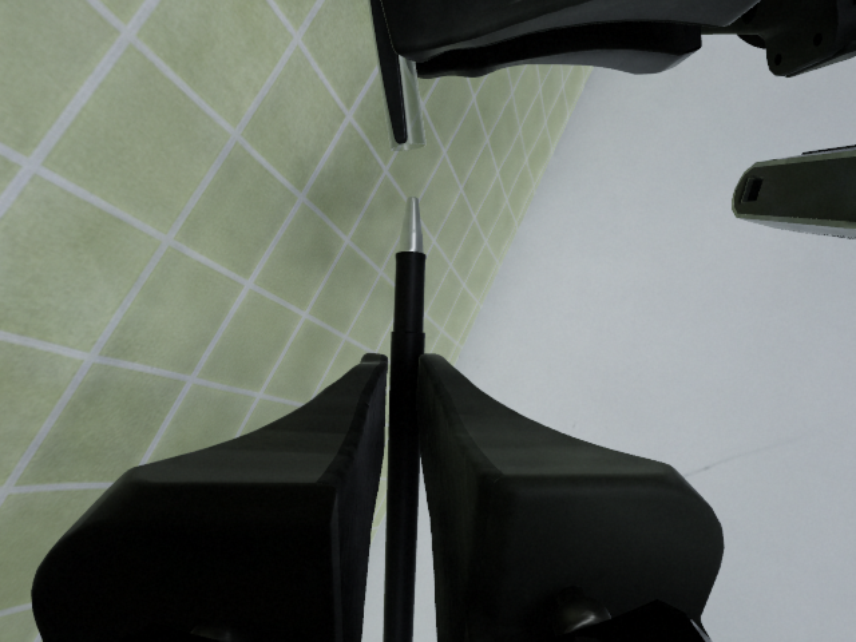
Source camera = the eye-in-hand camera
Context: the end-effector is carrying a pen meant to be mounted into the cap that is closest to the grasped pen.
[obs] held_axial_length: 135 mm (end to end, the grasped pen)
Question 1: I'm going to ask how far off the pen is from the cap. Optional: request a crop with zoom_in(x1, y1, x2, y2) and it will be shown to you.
zoom_in(300, 110, 500, 310)
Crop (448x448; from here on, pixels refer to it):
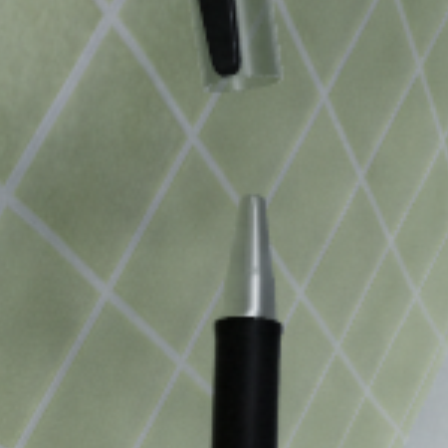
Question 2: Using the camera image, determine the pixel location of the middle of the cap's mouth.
(243,84)
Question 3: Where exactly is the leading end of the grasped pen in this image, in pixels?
(252,197)
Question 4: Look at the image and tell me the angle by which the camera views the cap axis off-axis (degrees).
81.4 degrees
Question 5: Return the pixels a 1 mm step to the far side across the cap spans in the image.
1.4
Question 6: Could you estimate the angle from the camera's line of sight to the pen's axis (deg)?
72.1 degrees
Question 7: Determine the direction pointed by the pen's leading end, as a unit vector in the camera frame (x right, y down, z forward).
[0.03, -1.00, 0.01]
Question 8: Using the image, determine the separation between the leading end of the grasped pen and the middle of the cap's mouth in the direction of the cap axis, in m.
0.0132 m
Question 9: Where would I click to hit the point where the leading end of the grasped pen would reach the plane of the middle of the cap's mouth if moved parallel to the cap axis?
(235,82)
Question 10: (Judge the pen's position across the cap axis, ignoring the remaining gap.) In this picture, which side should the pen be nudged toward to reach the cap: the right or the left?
It should be nudged toward the right.
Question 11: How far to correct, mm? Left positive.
-0.9 mm
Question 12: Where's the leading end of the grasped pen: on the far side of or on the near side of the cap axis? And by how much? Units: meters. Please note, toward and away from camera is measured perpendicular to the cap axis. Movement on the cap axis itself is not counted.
near side, 0.0021 m
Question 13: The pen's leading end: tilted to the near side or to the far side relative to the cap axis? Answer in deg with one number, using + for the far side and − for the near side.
16.2
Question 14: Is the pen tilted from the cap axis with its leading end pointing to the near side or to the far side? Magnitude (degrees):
far side, 16.2 degrees
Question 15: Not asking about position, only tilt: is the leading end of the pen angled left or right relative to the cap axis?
right
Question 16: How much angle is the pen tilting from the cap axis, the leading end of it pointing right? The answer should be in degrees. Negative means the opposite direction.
10.3
